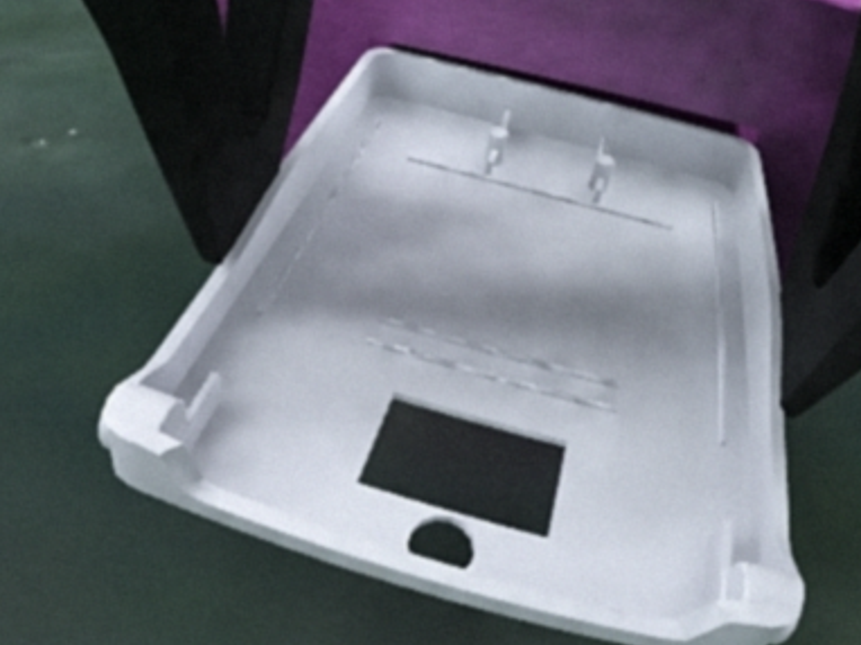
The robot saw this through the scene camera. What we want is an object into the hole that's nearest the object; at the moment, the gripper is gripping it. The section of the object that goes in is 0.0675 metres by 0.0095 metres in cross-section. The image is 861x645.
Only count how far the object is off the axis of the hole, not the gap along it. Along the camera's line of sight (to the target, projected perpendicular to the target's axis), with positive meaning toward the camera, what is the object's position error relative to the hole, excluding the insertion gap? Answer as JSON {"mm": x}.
{"mm": -1}
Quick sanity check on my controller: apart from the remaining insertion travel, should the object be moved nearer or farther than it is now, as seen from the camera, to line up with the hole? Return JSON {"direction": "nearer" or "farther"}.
{"direction": "nearer"}
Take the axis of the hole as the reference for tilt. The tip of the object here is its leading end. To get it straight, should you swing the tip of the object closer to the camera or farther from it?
closer
